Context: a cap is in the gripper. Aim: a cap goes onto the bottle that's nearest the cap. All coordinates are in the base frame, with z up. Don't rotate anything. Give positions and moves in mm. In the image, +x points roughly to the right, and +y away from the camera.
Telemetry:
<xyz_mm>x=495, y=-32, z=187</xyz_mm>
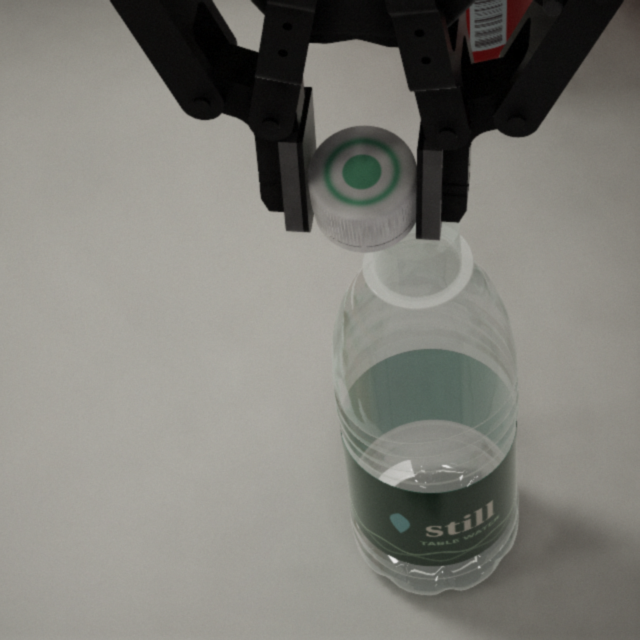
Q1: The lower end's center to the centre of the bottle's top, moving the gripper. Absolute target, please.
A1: x=508, y=-36, z=181
